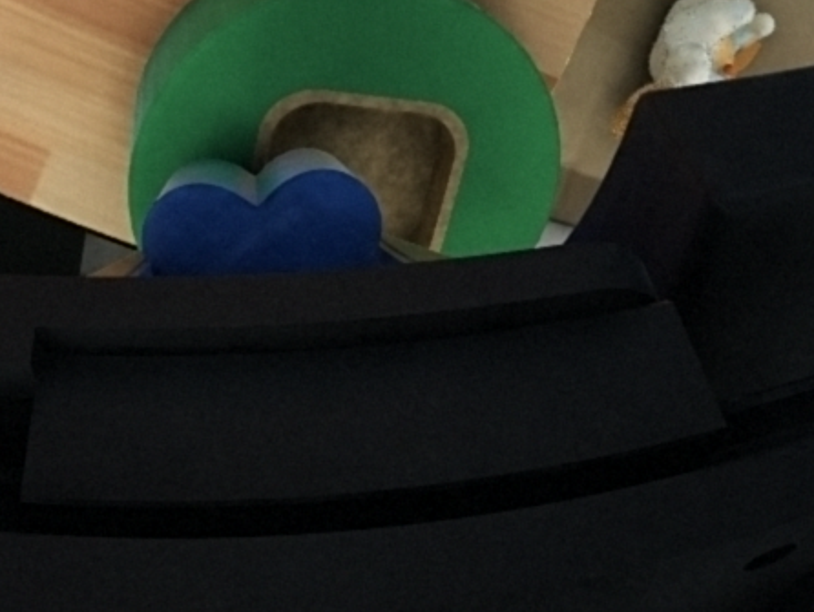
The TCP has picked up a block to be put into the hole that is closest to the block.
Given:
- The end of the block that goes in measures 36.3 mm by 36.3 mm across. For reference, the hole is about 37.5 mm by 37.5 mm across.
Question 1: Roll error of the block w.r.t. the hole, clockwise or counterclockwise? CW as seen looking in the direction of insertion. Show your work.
Across its leading end, its midline runs from (167, 253) to (357, 233)
Matched to the hole, that would run from (168, 229) to (356, 258)
So it's rolled about 16° counterclockwise
Answer: Counterclockwise
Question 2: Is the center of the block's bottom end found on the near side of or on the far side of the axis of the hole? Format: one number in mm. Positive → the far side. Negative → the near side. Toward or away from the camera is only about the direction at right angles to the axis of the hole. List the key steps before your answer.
Leading end at (262, 245), hole at (354, 194)
Gap along the axis ≈ 7.0 mm
Pushed straight in, it lands at (259, 228)
Its miss has a component of 3.8 px to the far side
Scale that way ≈ 4.35 px/mm
Offset = 3.8 / 4.35 = 0.9 mm
Answer: 0.9
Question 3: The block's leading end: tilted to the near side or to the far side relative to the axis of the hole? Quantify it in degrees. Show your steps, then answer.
If it were straight, the block would be seen about 30° from end-on
It's seen about 11° from end-on
Its tail end leans 30 - 11 = 19° to the near side, so its leading end points to the far side
Answer: Far side, 19 deg
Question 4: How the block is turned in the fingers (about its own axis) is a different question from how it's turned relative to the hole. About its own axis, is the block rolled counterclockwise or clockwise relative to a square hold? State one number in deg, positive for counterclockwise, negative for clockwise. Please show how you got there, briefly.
Across its leading end, its midline runs from (167, 253) to (357, 233)
Square in the fingers, that would run from (167, 248) to (358, 239)
So it's rolled about 3° counterclockwise
Answer: 3
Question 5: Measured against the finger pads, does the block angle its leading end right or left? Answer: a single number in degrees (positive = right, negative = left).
0
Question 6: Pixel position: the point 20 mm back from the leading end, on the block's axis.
(265, 266)
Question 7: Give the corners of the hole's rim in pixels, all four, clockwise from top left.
(279, 95), (465, 117), (420, 279), (243, 264)
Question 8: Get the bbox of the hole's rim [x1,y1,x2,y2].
[243, 95, 465, 279]
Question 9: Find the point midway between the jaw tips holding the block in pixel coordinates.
(261, 260)
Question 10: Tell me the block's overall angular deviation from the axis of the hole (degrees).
20 deg
